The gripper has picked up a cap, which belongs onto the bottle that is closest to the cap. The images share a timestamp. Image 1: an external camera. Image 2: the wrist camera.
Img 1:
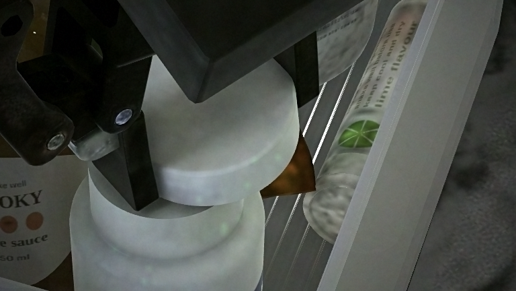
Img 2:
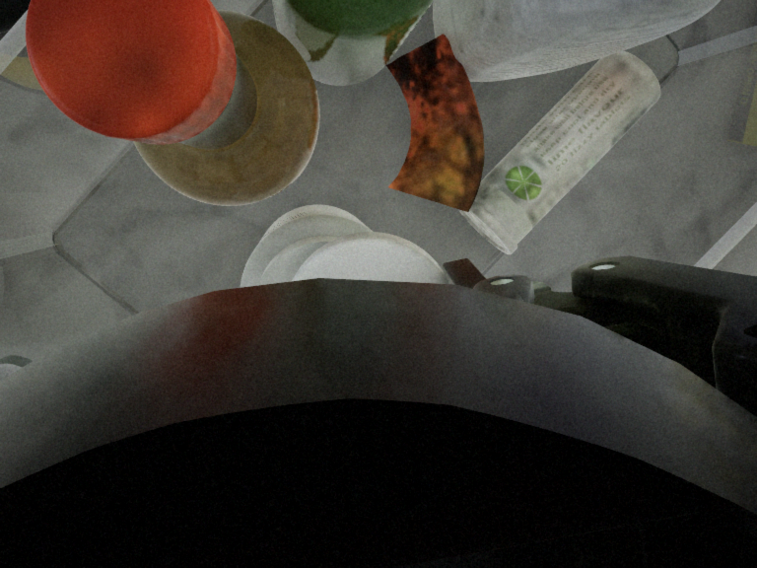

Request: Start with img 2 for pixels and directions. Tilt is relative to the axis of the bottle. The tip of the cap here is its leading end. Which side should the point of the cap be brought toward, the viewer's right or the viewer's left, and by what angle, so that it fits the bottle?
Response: The viewer's left, 6°
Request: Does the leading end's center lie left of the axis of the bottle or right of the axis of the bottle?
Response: right
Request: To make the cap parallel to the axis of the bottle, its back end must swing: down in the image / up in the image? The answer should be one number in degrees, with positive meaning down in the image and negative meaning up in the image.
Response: -1
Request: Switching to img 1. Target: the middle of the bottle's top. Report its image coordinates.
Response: (165, 157)
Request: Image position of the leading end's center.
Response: (209, 133)
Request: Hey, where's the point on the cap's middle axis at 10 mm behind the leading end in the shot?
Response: (205, 109)
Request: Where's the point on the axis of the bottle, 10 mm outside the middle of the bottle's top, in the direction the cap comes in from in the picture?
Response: (165, 132)
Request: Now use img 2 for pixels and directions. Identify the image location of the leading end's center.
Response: (370, 316)
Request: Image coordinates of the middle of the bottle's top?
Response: (325, 313)
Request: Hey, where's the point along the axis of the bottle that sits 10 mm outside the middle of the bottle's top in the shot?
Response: (326, 322)
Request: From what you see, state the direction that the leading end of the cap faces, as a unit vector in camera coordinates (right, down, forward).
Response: [0.00, -0.19, 0.98]
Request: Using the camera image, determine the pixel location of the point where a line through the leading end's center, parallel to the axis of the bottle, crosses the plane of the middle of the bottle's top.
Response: (369, 313)
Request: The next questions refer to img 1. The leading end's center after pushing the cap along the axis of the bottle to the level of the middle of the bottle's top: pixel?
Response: (209, 142)
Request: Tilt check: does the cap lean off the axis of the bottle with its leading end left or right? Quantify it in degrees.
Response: right, 5 degrees
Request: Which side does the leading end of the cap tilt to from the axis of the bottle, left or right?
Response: right
